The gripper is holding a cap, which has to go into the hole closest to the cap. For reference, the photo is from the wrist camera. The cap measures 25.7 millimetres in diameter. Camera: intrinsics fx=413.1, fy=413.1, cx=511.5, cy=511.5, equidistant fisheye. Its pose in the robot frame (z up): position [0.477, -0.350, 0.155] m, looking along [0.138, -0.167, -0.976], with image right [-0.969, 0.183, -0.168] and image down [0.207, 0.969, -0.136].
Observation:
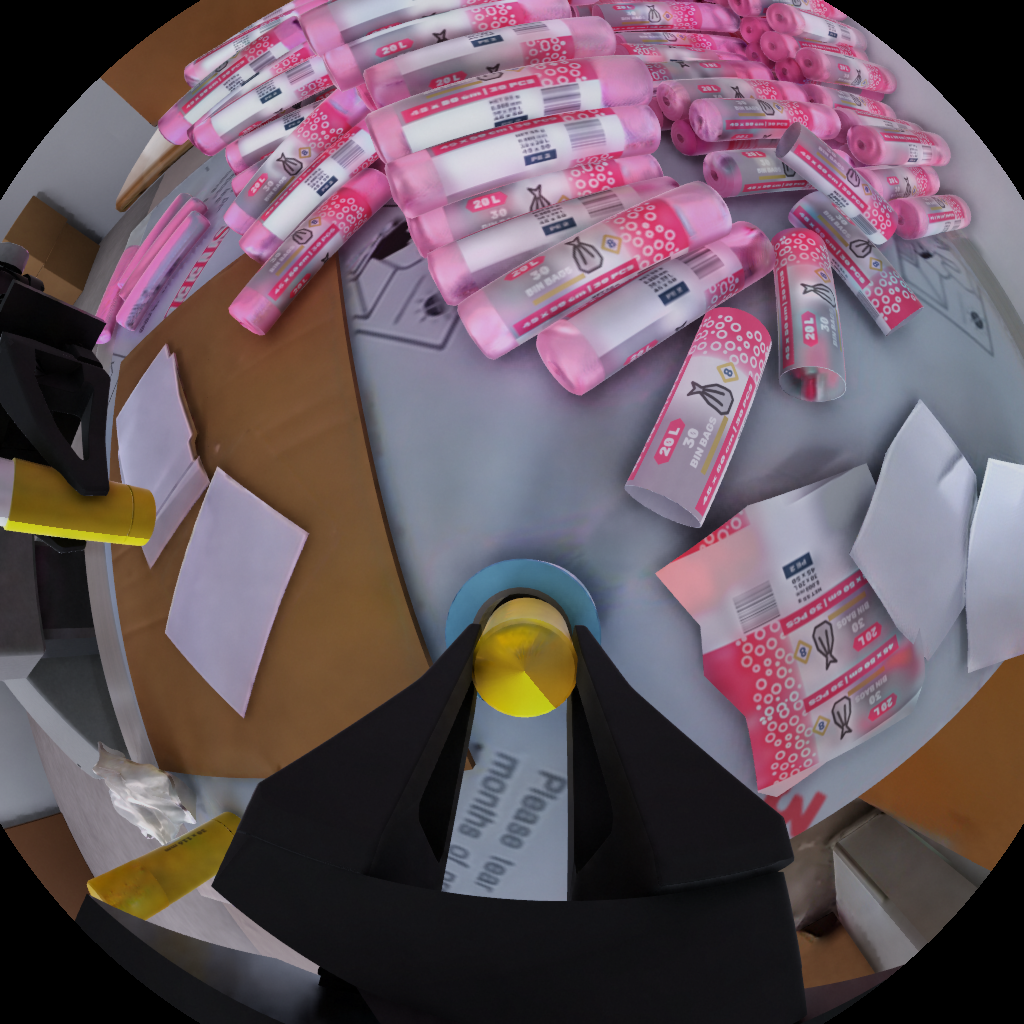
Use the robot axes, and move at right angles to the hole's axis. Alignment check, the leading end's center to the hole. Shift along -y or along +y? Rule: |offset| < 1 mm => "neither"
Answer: neither
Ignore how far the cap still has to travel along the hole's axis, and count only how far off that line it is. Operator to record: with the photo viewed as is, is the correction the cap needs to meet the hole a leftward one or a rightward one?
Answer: Leftward
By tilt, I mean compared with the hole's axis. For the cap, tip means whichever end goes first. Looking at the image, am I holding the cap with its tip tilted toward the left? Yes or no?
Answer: Yes
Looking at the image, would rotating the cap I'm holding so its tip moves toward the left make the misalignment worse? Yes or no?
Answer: Yes
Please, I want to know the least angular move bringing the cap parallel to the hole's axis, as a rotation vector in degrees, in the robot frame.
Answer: [7, 6, 0]
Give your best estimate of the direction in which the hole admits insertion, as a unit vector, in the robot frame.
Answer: [0.00, 0.00, -1.00]
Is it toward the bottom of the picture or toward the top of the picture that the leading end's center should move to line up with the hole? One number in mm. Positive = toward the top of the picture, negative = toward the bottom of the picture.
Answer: 0
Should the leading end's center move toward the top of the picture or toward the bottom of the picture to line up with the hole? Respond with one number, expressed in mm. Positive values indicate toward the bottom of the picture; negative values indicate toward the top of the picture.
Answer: 0
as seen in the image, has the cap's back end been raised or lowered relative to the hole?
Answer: it's been lowered.
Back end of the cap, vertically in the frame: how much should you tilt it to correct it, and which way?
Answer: 6°, up
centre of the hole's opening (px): (520, 638)
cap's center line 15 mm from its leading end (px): (525, 653)
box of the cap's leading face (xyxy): [484, 597, 568, 677]
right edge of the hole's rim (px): (566, 638)
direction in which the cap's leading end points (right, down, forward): [0.05, 0.04, 1.00]
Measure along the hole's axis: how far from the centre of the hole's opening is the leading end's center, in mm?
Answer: Can't tell exactly from nearly end-on: roughly 0 to 10 mm. A look from the side would help.
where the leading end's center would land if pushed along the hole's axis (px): (527, 637)
